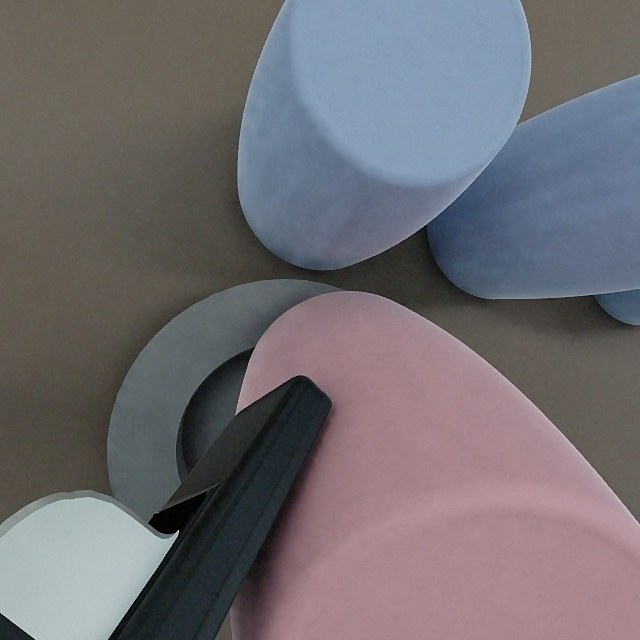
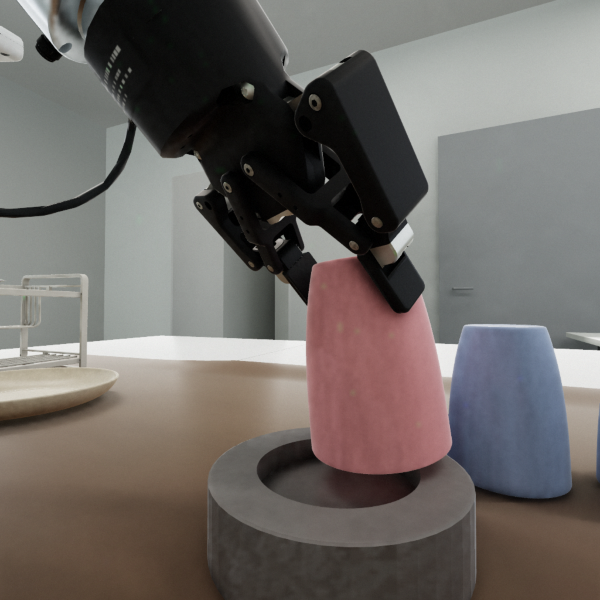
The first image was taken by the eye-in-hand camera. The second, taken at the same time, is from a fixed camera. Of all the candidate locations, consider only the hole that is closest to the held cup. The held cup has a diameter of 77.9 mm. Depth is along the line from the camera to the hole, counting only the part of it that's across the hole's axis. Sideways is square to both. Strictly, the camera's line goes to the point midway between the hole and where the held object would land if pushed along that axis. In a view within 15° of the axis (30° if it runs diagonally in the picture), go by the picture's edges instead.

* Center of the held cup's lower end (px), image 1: (346, 392)
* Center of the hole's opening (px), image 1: (287, 446)
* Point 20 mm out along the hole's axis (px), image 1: (293, 470)
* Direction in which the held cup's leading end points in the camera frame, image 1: [-0.07, -0.15, 0.99]
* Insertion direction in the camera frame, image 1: [-0.18, -0.08, 0.98]
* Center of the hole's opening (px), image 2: (336, 465)
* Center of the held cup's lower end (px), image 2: (379, 440)
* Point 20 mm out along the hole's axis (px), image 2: (336, 427)
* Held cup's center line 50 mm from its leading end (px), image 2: (369, 354)
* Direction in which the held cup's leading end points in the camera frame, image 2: [0.12, 0.99, 0.02]
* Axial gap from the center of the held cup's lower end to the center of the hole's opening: 6.6 mm
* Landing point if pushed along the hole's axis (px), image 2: (379, 452)
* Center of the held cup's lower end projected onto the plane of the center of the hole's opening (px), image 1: (342, 387)

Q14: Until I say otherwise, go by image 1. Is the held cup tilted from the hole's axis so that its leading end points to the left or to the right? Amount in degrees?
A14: Right, 7.2°

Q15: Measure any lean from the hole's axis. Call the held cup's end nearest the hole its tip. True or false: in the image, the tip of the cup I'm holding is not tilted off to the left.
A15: True

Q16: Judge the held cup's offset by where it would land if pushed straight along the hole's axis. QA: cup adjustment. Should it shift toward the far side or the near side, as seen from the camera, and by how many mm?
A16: Far side, 10.3 mm

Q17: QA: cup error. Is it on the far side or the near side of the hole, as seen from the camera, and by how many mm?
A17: Near side, 10.3 mm

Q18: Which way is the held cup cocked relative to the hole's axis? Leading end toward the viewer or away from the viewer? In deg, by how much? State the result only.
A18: Toward, 0.6°

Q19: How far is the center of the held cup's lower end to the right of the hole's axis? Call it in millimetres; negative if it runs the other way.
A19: 30.0

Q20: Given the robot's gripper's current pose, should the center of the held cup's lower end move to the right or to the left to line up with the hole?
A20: Left

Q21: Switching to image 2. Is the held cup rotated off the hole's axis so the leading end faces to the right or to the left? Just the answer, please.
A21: Right
